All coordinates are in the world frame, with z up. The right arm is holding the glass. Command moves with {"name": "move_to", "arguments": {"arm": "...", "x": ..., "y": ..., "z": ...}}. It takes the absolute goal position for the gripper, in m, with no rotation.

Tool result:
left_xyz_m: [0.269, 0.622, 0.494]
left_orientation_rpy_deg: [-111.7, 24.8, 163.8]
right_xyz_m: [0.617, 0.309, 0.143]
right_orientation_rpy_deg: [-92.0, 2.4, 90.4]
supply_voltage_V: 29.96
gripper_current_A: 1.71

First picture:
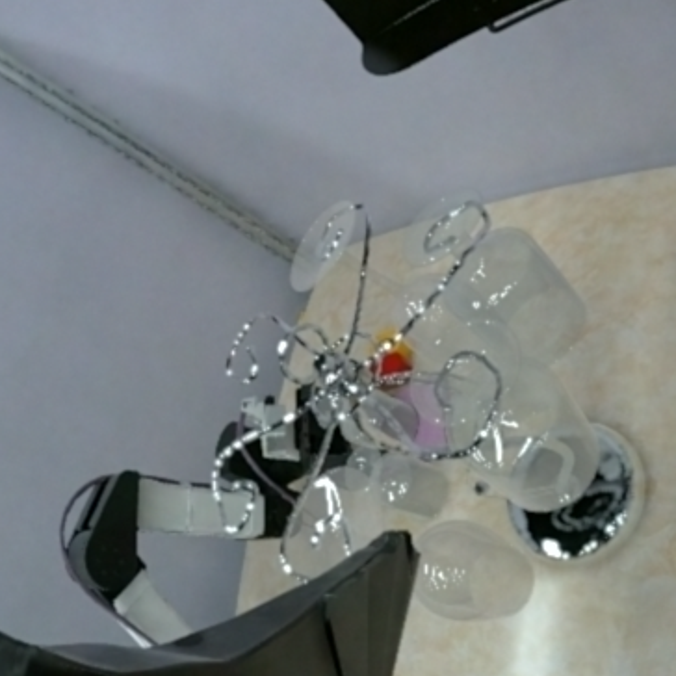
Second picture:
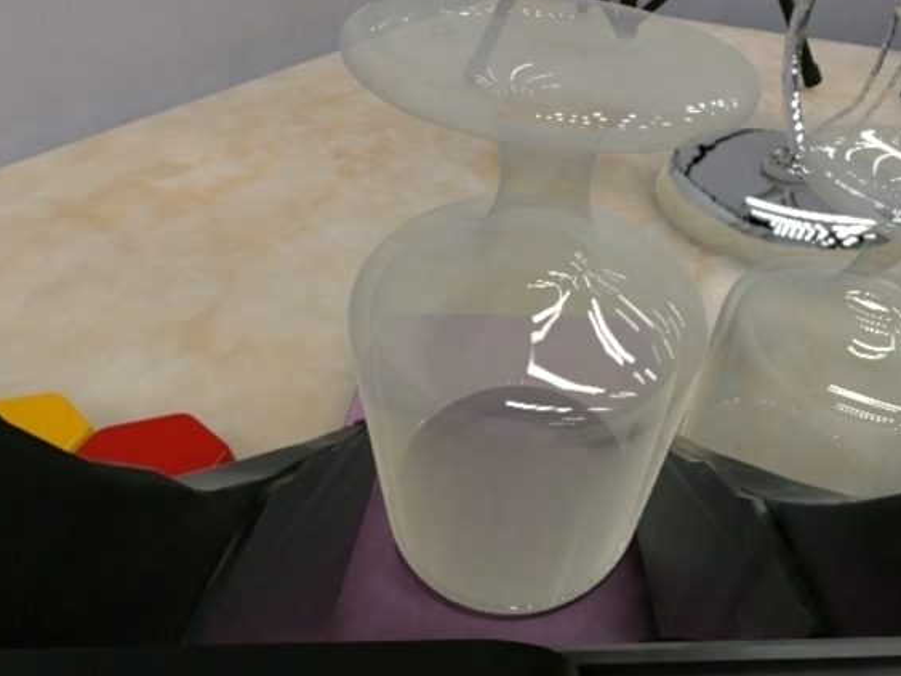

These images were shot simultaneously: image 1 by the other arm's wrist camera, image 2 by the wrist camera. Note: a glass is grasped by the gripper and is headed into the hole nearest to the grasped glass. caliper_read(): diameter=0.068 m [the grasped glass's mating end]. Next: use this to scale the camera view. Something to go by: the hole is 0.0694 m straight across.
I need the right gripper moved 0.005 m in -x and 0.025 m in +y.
{"name": "move_to", "arguments": {"arm": "right", "x": 0.612, "y": 0.334, "z": 0.143}}
